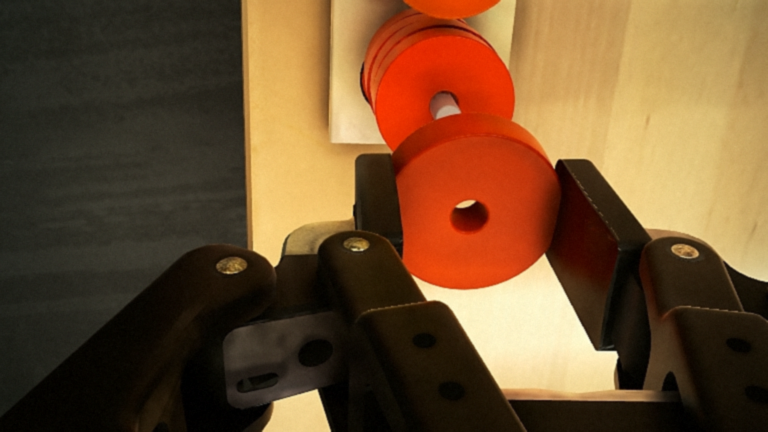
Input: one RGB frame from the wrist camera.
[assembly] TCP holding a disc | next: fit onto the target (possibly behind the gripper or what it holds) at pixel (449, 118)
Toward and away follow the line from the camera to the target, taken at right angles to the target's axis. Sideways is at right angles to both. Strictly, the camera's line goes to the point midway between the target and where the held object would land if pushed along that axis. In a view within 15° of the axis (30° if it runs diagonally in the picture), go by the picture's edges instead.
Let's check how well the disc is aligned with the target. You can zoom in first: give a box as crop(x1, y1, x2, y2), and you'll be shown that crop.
crop(320, 30, 560, 270)
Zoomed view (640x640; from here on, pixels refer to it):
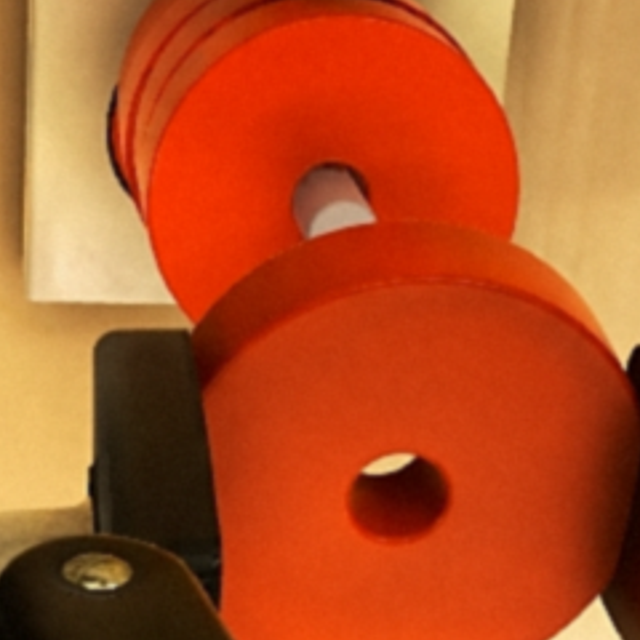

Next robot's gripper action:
Tilt the disc's back end 5° right and 5° toward the camera, pivoting on its leading end. Move the disc 4 mm right and 4 mm toward the camera. Then push it straight on.
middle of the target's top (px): (344, 235)
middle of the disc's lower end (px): (387, 431)
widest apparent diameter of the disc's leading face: 468 px
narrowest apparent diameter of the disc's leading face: 398 px
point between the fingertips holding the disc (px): (392, 447)
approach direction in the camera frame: [-0.09, -0.41, 0.91]
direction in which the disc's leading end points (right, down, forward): [-0.06, -0.52, 0.85]
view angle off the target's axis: 20°

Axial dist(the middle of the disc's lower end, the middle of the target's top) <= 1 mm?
no
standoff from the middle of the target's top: 35 mm
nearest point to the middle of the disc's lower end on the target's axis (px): (416, 367)
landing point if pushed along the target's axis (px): (320, 290)
